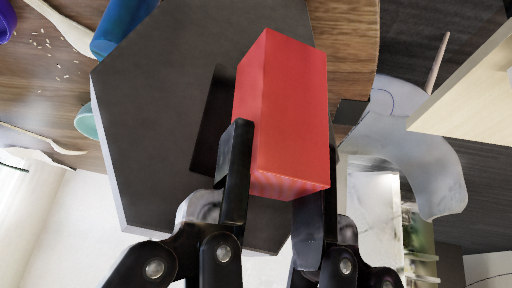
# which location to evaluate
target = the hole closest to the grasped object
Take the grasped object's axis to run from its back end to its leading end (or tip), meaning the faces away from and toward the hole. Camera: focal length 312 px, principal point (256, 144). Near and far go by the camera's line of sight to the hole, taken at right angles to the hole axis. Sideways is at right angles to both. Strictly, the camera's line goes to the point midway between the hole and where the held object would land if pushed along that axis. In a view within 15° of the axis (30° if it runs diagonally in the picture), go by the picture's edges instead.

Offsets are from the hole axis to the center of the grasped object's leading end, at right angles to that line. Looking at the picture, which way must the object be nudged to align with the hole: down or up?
Up
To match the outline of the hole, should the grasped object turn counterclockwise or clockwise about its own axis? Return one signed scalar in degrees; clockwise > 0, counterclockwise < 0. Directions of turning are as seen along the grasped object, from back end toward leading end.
+5
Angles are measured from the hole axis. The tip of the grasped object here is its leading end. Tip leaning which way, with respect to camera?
Toward the camera.
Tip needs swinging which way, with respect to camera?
Away from the camera.
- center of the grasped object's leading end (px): (261, 130)
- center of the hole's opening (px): (233, 122)
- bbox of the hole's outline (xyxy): [188, 61, 268, 189]
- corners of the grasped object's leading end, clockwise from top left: (236, 65), (290, 84), (287, 201), (223, 190)
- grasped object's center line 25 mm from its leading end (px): (291, 106)
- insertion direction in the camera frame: [-0.43, 0.32, 0.85]
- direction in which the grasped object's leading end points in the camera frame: [-0.45, 0.33, 0.83]
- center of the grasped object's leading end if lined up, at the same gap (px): (248, 106)
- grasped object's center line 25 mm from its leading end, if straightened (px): (290, 107)
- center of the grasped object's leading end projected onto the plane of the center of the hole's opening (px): (243, 144)
